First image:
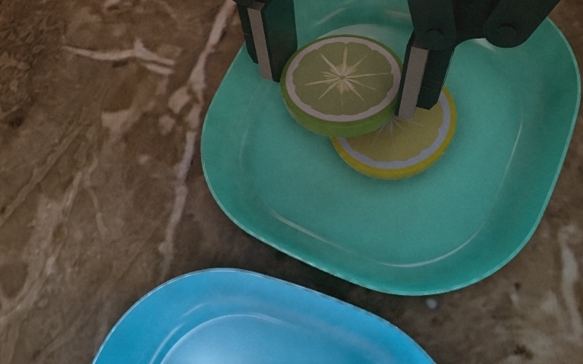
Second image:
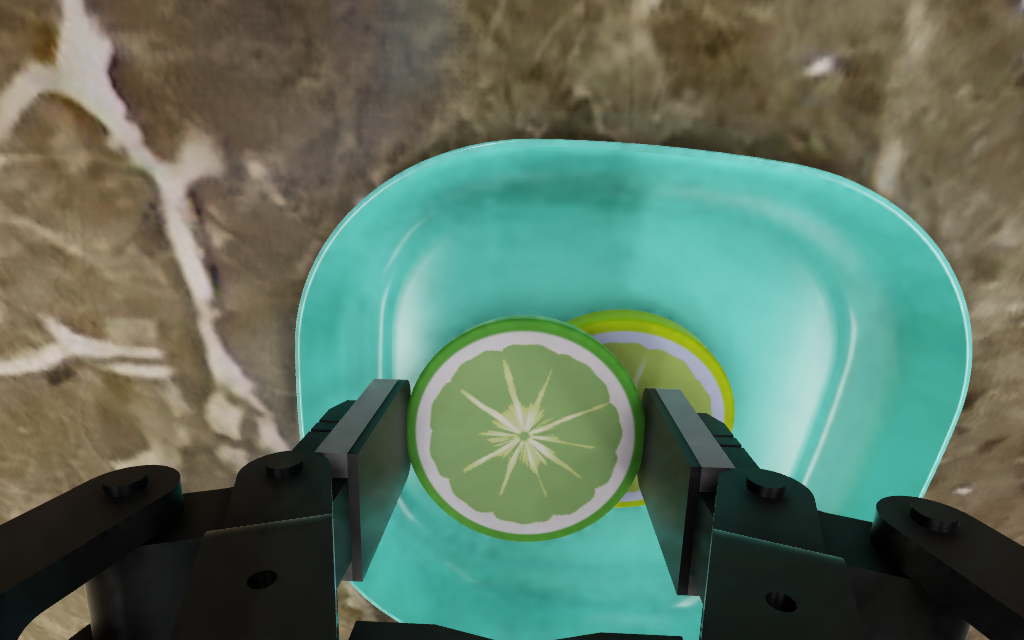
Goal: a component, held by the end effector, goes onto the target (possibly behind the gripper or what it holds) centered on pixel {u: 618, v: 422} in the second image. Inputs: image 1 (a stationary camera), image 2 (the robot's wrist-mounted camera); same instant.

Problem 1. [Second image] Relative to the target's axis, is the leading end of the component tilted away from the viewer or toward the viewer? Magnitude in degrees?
away, 12 degrees
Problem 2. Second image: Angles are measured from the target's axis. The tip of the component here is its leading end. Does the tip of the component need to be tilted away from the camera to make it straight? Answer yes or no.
no
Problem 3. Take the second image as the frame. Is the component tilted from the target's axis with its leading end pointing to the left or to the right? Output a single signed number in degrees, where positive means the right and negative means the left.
-2
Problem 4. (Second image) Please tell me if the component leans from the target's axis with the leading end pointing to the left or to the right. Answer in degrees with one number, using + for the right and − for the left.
-2
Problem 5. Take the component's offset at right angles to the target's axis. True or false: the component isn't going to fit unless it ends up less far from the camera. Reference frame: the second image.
False
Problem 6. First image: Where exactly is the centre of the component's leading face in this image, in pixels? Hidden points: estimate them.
[342, 91]
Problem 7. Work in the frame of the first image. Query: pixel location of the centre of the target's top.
[390, 115]
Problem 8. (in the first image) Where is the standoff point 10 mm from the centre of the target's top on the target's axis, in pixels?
[390, 103]
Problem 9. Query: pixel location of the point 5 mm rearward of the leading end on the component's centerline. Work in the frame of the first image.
[342, 82]
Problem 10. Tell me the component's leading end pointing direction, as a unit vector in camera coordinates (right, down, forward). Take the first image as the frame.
[0.10, 0.52, 0.85]
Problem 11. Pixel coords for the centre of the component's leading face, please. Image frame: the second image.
[525, 420]
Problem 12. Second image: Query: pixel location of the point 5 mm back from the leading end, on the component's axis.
[524, 430]
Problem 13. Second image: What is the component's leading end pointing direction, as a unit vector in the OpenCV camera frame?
[0.05, -0.23, 0.97]
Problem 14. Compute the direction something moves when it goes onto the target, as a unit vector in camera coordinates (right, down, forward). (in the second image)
[0.08, -0.42, 0.90]
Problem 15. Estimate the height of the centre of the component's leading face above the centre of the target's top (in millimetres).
5 mm
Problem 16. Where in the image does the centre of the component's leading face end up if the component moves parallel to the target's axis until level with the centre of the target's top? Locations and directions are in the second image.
[526, 407]
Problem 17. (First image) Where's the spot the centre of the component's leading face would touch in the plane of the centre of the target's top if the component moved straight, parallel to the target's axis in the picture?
[343, 97]
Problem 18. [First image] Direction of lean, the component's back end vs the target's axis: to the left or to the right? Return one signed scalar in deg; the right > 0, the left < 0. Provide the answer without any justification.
+6
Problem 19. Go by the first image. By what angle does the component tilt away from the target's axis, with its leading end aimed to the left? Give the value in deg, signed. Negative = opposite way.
+6
